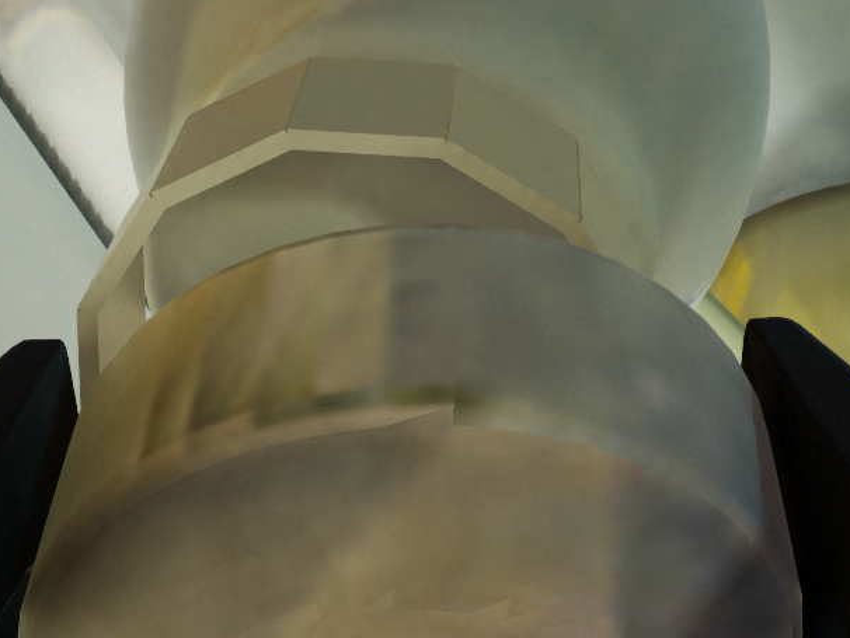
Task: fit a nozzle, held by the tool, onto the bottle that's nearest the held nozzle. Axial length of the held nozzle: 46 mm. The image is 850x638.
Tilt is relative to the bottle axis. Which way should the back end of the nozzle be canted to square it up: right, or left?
It should be canted left.
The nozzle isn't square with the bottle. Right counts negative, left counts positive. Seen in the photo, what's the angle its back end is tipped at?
-7°
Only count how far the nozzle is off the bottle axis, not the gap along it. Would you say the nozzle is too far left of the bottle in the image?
No
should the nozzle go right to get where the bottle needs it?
no
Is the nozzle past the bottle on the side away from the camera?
Yes
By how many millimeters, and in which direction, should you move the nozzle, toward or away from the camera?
1.5 mm toward the camera
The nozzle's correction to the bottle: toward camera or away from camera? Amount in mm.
Toward camera, 1.5 mm.
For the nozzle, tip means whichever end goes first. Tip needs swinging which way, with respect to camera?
Away from the camera.
